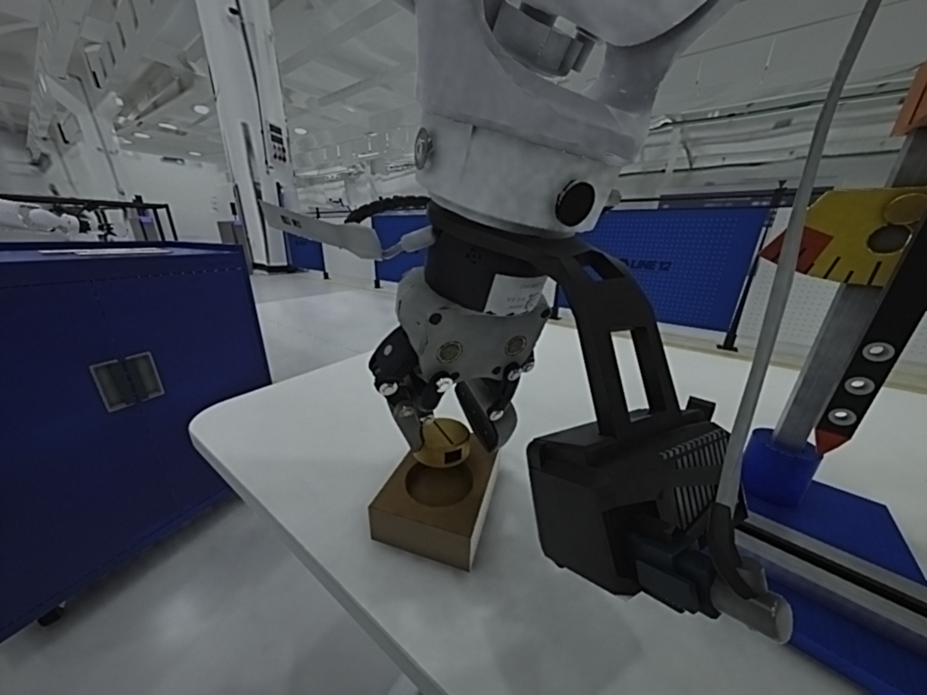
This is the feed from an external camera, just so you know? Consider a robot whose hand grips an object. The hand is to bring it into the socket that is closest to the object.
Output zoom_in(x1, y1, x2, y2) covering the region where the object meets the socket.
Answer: zoom_in(350, 410, 480, 540)
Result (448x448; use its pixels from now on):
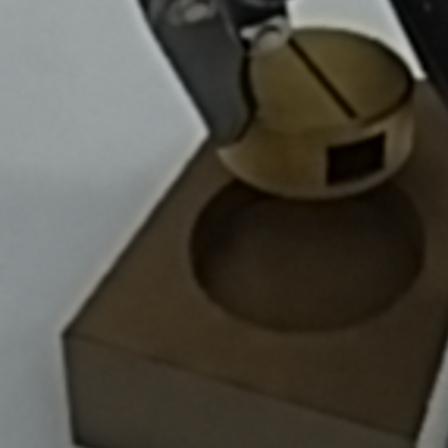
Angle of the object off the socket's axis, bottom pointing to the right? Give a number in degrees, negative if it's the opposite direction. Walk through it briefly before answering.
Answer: Bottom at [314, 139]
10 mm back along its center line: [315, 97]
If it were straight, that would be at [314, 99]
The difference has a component of 0.8 px to the right
At about 4.91 px/mm, that's 0.8 / 4.91 = 0.2 mm
Its tail end leans asin(0.2 / 10) = 1° that way, so its bottom points to the left
=> -1
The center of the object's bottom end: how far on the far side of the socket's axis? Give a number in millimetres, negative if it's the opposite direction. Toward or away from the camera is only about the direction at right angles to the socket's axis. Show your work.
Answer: Bottom at [314, 139], socket at [308, 236]
Gap along the axis ≈ 8.7 mm
Pushed straight in, it lands at [314, 173]
Its miss has a component of 62.9 px further from the camera
Scale that way ≈ 3.52 px/mm
Offset = 62.9 / 3.52 = 17.9 mm
=> +17.9
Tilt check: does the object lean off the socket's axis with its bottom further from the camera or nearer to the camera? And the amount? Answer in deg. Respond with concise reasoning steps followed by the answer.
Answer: If it were straight, the object would be seen about 51° from end-on
It's seen about 55° from end-on
Its tail end leans 55 - 51 = 4° further from the camera, so its bottom points nearer to the camera
=> Nearer, 4°
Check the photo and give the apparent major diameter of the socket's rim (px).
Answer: 239 px
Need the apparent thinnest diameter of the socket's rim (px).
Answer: 175 px
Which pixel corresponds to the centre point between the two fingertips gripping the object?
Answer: [306, 105]
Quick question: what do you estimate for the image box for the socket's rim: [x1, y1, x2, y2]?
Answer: [189, 157, 426, 334]
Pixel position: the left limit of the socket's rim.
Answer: [189, 239]
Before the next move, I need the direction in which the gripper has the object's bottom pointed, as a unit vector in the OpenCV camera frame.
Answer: [-0.04, 0.96, 0.28]
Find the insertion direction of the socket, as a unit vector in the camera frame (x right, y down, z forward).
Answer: [-0.03, 0.94, 0.35]
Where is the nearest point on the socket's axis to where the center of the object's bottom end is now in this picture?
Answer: [309, 200]
